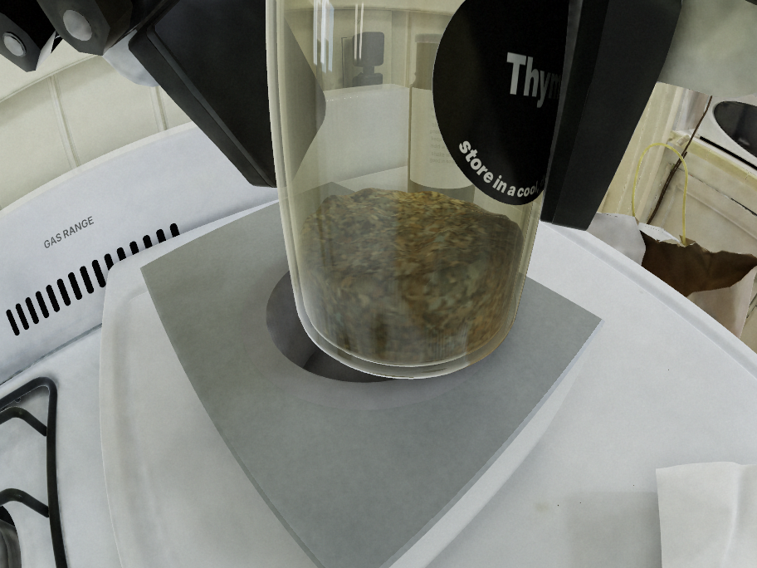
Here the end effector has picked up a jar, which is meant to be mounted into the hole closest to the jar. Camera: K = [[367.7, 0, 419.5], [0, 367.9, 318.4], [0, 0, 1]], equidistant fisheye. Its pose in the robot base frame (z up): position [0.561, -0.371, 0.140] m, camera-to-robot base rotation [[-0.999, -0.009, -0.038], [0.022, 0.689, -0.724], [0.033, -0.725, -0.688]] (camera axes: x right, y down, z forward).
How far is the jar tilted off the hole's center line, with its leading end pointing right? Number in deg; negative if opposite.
-1.2
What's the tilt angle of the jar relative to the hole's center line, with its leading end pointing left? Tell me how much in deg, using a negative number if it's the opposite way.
1.2
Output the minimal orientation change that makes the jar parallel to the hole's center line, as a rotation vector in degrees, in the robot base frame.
[-4, 1, 0]
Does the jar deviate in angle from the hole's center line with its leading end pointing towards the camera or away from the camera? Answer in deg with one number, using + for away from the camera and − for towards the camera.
-4.1
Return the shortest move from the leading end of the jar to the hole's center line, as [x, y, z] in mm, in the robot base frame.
[7.8, -5.9, 0.0]
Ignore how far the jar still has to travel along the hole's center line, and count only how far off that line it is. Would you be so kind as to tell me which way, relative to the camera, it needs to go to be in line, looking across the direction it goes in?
Away from the camera
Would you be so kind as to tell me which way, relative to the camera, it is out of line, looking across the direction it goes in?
Toward the camera
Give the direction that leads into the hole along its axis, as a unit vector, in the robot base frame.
[0.00, 0.00, -1.00]
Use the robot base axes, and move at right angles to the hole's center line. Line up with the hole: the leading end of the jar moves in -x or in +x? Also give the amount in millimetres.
7.8 mm +x
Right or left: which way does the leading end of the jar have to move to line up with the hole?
Left
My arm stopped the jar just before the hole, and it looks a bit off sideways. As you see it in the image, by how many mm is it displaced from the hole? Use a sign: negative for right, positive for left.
-7.4 mm
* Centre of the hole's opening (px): (370, 296)
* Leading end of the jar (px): (406, 309)
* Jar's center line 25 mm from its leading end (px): (410, 191)
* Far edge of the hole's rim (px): (372, 240)
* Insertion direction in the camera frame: [-0.03, 0.72, 0.69]
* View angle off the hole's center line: 50.2 degrees
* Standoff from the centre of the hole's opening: 1.5 mm
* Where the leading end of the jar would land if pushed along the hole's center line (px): (406, 314)
